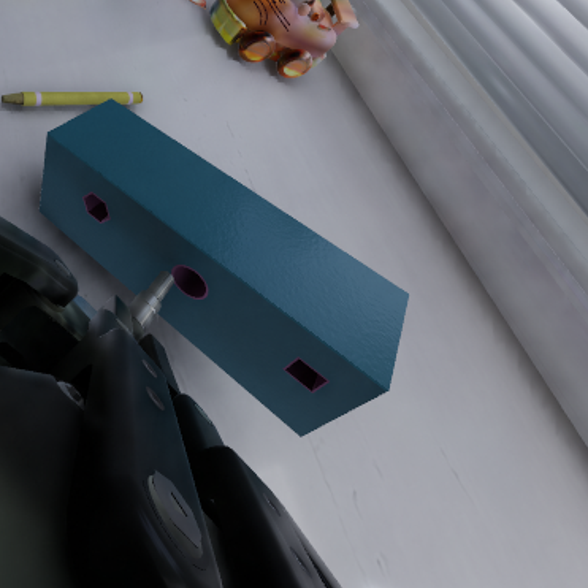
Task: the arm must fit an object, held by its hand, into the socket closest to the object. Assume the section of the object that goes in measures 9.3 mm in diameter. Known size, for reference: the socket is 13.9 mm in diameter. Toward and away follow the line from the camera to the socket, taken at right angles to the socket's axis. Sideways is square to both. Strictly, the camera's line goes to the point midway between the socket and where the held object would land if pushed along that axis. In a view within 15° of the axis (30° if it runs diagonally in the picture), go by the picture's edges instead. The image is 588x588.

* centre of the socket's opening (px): (189, 282)
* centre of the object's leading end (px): (167, 276)
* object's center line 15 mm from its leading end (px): (144, 308)
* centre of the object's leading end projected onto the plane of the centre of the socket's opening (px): (176, 266)
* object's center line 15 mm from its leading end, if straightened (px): (143, 305)
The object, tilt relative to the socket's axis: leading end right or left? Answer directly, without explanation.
left
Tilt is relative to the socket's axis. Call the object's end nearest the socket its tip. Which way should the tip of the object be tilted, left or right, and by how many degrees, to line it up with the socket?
Right, 3 degrees
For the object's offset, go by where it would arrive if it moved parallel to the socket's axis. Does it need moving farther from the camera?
Yes.
